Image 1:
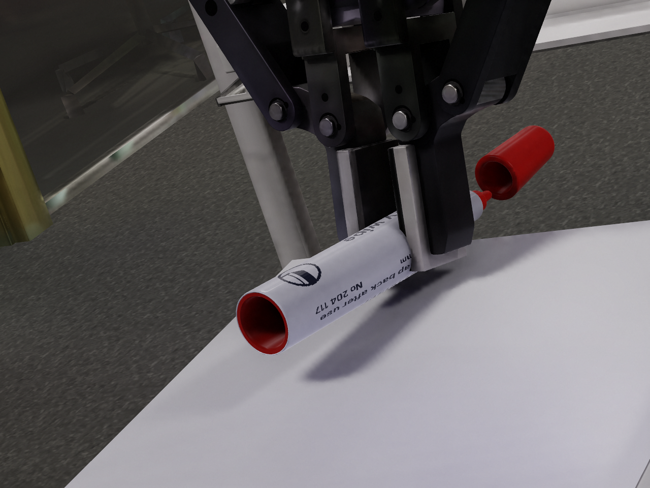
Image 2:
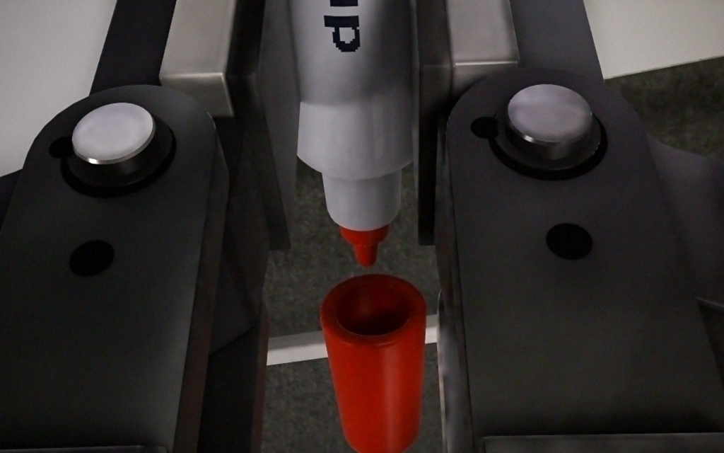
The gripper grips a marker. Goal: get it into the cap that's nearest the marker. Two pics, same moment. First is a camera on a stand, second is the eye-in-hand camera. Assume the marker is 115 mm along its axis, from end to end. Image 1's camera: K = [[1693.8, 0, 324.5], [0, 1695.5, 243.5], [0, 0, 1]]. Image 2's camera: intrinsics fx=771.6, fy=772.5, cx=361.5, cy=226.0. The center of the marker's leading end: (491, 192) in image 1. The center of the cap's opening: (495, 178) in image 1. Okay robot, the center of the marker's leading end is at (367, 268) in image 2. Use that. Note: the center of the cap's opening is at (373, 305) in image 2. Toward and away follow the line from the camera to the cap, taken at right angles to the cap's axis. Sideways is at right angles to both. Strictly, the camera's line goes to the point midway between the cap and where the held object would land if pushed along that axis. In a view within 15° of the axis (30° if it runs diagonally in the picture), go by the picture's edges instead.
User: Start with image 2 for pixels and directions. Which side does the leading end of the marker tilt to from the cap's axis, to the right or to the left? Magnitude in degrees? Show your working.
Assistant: Leading end at (367, 268)
30 mm back along its center line: (357, 99)
If it were straight, that would be at (353, 83)
The difference has a component of 2.8 px to the right
At about 8.15 px/mm, that's 2.8 / 8.15 = 0.3 mm
Its back end leans asin(0.3 / 30) = 1° that way, so its leading end points to the left
Answer: 1° left
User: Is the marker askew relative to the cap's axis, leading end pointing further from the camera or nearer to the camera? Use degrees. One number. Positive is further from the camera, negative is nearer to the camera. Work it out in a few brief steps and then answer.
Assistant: If it were straight, the marker would be seen about 50° from end-on
It's seen about 43° from end-on
Its back end leans 50 - 43 = 7° nearer to the camera, so its leading end points further from the camera
Answer: 7
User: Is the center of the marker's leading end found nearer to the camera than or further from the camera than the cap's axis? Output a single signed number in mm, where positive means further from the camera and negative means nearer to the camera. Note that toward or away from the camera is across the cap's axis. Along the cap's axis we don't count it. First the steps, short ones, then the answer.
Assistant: Image 2: leading end at (367, 268), cap at (373, 305)
Image 1: leading end at (491, 192), cap at (495, 178)
Let g be the gap along the axis, d the offset away from image 2's camera, and s the offset to the right in image 2
s ≈ -0.4 mm
In image 2 it looks 5.6 mm out along the axis: 0.73 g + 0.68 d = 5.6
In image 1 it looks 2.5 mm across the axis (down is positive): 0.89 d - 0.46 s = 2.5
Solving: g = 5.2 mm, d = 2.6 mm
Answer: 2.6
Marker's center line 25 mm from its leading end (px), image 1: (447, 217)
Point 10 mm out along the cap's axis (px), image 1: (480, 191)
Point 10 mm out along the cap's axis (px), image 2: (369, 253)
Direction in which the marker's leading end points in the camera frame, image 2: [0.04, 0.72, 0.70]
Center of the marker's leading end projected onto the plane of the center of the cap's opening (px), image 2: (369, 294)
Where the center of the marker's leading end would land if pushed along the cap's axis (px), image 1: (499, 185)
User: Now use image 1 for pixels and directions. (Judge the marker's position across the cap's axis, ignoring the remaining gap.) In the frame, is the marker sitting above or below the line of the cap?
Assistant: Below
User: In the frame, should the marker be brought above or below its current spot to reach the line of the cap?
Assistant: Above
